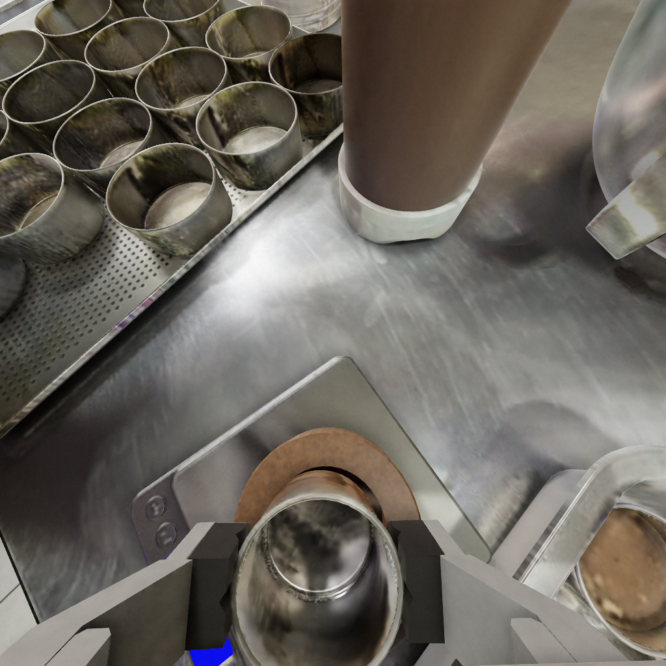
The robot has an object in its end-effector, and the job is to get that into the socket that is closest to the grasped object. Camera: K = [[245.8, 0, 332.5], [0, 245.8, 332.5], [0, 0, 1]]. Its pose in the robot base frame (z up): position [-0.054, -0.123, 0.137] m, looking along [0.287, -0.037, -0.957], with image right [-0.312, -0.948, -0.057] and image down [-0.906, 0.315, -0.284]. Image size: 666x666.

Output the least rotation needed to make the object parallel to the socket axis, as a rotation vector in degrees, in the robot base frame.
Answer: [-3, 7, 0]
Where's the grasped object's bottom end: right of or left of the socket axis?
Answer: left
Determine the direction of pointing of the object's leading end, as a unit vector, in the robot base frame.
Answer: [0.13, 0.06, -0.99]
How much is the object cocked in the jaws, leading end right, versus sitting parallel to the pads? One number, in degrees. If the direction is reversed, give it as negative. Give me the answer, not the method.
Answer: 0
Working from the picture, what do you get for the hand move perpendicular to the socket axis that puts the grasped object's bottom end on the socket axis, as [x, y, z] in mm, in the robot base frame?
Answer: [-3.0, -1.1, 0.0]
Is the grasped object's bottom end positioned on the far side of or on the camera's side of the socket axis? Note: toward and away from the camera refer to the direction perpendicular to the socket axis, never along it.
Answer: camera's side
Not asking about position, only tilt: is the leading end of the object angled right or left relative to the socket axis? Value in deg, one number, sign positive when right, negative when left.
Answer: -7
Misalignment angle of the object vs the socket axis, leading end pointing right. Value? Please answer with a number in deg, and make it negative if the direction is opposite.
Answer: -7
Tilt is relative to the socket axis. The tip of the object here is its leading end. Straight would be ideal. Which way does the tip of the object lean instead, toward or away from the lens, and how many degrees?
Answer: Toward the lens, 5°
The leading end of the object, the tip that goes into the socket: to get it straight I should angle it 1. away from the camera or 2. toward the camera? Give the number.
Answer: 1
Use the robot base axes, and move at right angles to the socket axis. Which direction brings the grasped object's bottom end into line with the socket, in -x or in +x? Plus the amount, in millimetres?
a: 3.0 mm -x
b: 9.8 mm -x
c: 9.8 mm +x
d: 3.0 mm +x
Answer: a
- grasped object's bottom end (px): (319, 530)
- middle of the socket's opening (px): (325, 534)
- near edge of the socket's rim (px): (338, 467)
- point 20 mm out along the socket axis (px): (319, 571)
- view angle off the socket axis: 23°
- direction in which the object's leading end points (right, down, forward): [-0.04, 0.18, 0.98]
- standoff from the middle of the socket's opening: 3.4 mm
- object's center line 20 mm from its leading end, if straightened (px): (310, 567)
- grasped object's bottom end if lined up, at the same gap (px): (325, 539)
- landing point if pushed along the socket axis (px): (320, 525)
